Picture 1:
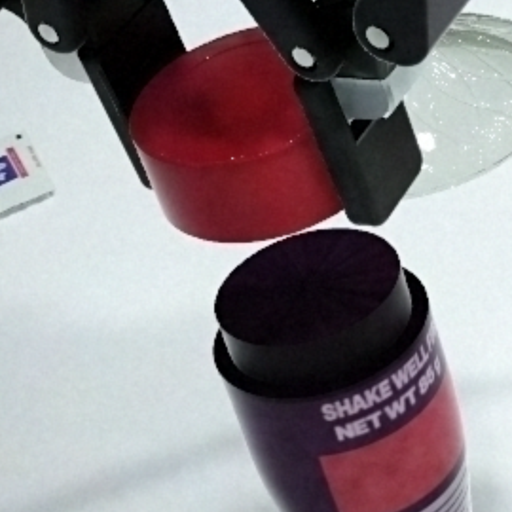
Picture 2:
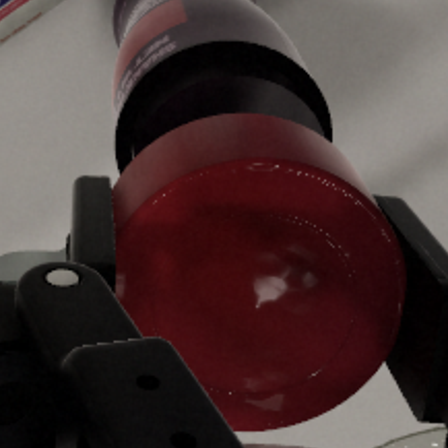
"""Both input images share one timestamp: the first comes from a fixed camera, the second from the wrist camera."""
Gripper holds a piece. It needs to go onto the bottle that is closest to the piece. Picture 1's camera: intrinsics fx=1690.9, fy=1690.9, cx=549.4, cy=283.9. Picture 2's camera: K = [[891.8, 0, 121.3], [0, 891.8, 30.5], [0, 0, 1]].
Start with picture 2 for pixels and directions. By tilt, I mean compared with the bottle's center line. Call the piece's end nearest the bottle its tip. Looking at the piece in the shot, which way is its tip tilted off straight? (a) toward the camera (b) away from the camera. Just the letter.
b
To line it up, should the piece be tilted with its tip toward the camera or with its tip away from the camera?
Tilt it 3° with its tip toward the camera.
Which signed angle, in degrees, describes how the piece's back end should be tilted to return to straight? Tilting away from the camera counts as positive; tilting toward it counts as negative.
+3°
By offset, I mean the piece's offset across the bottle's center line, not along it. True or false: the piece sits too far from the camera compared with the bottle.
False
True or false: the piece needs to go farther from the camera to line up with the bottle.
True
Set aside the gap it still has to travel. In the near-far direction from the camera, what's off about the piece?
It's too near the camera.
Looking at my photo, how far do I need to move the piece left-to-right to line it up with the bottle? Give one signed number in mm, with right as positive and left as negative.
+3.0 mm
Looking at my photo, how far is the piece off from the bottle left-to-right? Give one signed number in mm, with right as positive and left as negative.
-3.0 mm
